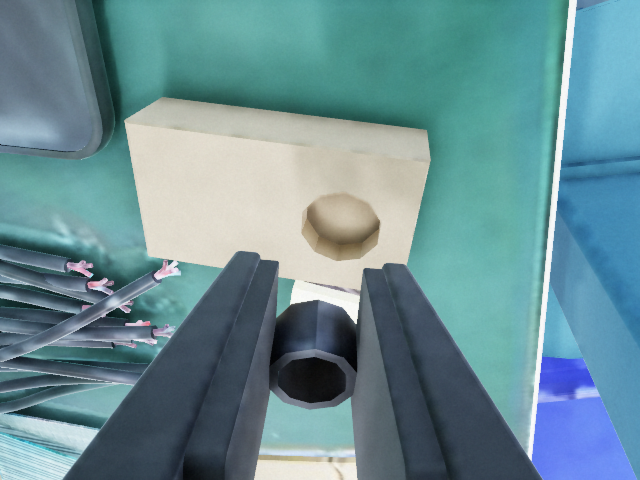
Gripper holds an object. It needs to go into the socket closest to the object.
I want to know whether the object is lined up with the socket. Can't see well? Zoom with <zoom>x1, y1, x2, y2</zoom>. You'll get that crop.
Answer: <zoom>200, 120, 470, 390</zoom>
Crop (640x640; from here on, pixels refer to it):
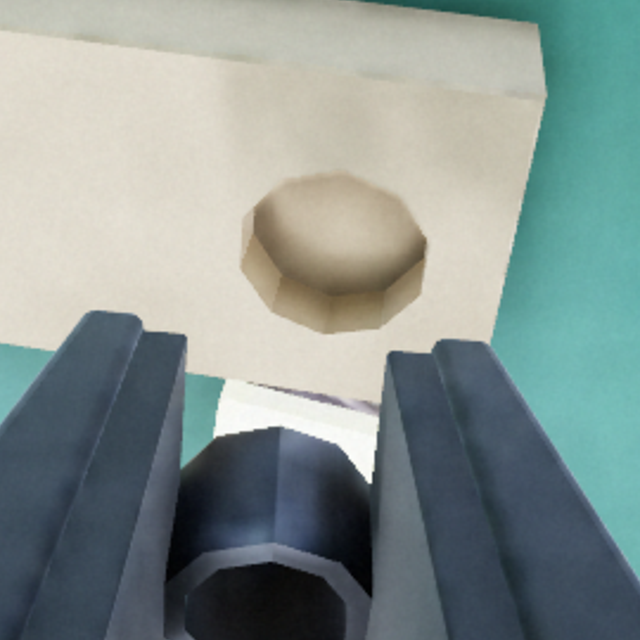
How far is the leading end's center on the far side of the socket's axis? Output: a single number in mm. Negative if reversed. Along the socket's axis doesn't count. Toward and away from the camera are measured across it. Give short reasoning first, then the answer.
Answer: Leading end at (273, 499), socket at (332, 256)
Gap along the axis ≈ 23.1 mm
Pushed straight in, it lands at (314, 321)
Its miss has a component of 66.7 px farther from the camera
Scale that way ≈ 9.2 px/mm
Offset = 66.7 / 9.2 = 7.3 mm
Answer: +7.3
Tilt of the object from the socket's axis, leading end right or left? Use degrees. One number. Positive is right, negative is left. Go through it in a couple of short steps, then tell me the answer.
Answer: Leading end at (273, 499)
10 mm back along its center line: (266, 609)
If it were straight, that would be at (247, 606)
The difference has a component of 19.3 px right
At about 15.16 px/mm, that's 19.3 / 15.16 = 1.3 mm
Its tail end leans asin(1.3 / 10) = 7° that way, so its leading end points left
Answer: -7
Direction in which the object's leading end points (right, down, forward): [0.03, -0.56, 0.83]
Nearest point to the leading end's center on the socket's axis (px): (292, 427)
